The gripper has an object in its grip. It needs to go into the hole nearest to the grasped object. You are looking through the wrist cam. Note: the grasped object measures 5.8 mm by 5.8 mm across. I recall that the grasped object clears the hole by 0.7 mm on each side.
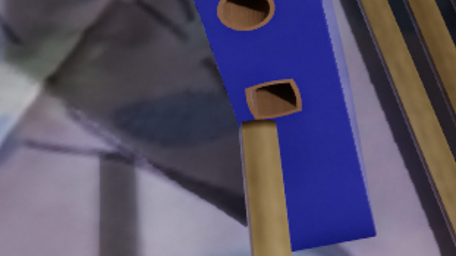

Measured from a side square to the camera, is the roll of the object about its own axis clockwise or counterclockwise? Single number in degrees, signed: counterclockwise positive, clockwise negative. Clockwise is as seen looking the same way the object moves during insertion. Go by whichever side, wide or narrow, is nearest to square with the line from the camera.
-5.0
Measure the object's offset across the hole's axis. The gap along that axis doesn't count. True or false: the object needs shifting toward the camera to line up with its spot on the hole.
False
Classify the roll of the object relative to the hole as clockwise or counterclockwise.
Clockwise
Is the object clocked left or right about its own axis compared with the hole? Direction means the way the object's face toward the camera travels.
Right
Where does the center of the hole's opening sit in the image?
(273, 99)
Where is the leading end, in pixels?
(257, 128)
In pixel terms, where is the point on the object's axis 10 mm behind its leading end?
(262, 178)
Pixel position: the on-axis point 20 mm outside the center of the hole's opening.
(285, 197)
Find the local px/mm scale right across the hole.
6.2
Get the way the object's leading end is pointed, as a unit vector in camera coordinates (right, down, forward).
[-0.09, -0.81, 0.58]
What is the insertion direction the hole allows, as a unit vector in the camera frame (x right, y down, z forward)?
[-0.09, -0.82, 0.56]
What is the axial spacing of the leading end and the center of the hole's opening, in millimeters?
8.9
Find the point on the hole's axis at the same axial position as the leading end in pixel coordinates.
(279, 141)
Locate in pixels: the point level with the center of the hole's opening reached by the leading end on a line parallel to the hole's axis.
(253, 86)
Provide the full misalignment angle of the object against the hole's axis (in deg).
1.5
